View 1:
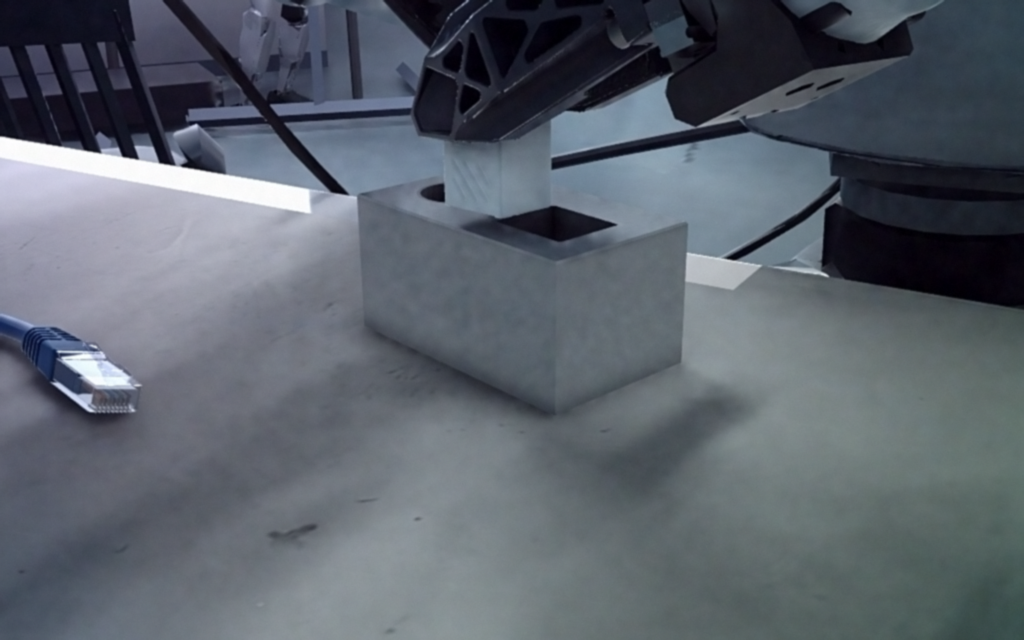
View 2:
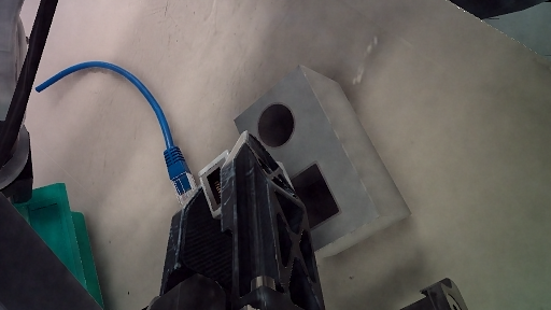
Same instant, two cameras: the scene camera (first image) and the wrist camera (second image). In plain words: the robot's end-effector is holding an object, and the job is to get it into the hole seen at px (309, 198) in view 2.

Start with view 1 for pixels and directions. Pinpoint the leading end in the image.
(498, 206)
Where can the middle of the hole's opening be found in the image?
(556, 222)
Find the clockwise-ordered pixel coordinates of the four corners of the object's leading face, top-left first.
(443, 206), (495, 194), (552, 207), (500, 219)
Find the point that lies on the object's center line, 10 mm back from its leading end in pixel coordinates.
(497, 164)
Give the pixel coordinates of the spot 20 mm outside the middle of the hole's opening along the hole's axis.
(557, 138)
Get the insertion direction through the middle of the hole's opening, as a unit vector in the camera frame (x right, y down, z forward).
[0.01, 0.93, 0.37]
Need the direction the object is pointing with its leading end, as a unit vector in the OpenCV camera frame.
[0.02, 0.95, 0.31]
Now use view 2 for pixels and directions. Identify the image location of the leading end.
(276, 191)
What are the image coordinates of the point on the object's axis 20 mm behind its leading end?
(246, 187)
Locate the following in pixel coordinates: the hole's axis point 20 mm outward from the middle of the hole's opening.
(281, 197)
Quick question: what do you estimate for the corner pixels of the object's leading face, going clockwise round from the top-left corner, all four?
(254, 182), (282, 161), (300, 202), (270, 221)
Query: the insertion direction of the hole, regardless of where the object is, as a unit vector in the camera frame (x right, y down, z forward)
[0.59, 0.09, 0.81]
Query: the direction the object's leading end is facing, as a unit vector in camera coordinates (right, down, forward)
[0.58, 0.15, 0.80]
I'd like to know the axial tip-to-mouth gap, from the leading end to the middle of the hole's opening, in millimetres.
4.2
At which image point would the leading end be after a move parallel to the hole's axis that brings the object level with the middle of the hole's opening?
(282, 191)
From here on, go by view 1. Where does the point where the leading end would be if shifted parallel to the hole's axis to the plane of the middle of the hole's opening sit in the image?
(498, 224)
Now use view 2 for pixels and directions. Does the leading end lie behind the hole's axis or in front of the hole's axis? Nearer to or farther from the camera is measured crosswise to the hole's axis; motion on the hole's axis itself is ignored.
Behind
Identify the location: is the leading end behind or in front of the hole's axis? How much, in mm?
13.4 mm behind
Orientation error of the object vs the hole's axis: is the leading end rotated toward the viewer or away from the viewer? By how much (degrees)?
0.3 deg away
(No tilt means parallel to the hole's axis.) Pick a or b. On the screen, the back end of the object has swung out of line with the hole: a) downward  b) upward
b
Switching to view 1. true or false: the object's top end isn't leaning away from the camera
false
